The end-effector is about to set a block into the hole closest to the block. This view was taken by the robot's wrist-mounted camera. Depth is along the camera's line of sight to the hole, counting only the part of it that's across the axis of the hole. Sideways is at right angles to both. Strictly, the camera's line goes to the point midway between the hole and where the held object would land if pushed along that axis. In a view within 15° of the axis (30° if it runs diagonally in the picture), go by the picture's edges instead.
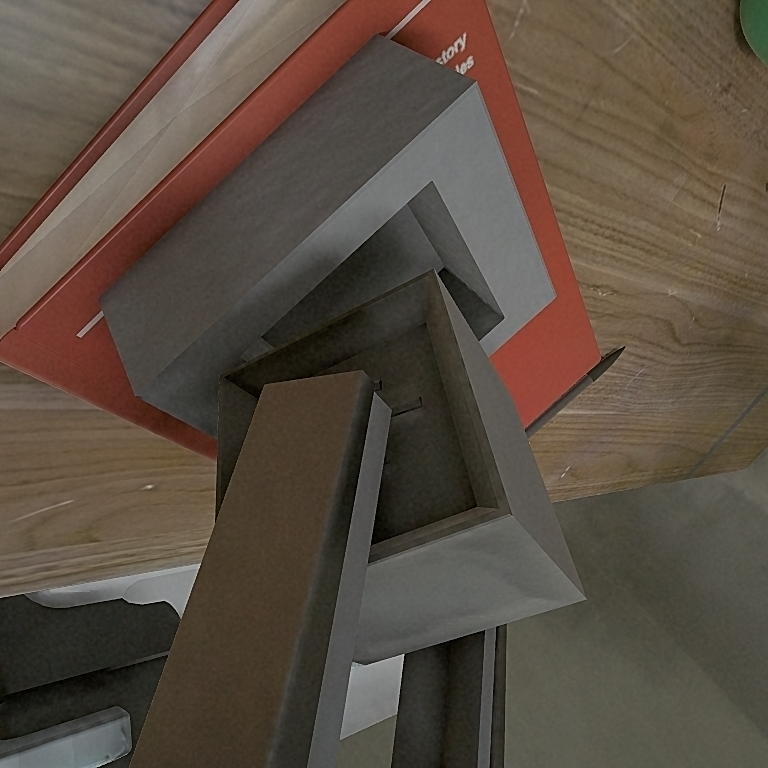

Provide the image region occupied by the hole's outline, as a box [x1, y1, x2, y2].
[239, 179, 505, 445]
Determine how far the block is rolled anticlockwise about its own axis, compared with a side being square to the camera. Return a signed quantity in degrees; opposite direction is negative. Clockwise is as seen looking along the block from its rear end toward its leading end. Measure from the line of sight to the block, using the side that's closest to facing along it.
21
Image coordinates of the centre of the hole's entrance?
(391, 334)
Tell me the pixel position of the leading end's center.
(378, 387)
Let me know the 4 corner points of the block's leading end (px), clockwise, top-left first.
(218, 374), (433, 267), (512, 397), (341, 468)
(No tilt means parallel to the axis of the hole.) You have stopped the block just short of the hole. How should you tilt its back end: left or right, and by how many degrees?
Right, 22°
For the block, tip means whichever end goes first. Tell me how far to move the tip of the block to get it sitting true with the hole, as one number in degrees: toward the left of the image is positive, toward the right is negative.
22°
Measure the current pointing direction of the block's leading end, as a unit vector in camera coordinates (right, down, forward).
[-0.15, -0.77, 0.62]
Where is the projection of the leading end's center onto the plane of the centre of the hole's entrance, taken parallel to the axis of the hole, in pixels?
(352, 355)
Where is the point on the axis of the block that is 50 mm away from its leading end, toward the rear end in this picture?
(416, 587)
